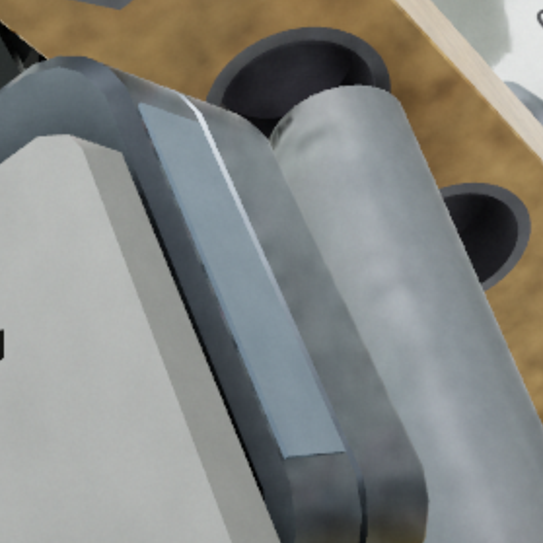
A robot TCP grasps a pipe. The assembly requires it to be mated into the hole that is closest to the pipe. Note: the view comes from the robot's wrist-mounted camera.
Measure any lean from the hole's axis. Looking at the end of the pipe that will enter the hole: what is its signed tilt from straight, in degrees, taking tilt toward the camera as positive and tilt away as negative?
9°

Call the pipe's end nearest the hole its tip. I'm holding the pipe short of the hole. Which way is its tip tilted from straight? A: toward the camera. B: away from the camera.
A

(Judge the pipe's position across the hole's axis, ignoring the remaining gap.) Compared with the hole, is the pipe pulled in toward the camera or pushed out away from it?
Pushed out

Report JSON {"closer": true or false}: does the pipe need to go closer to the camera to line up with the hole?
{"closer": true}

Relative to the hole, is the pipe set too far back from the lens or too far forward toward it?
Too far back from the lens, 2.6 mm.

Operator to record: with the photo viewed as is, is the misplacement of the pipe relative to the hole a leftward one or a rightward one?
Rightward
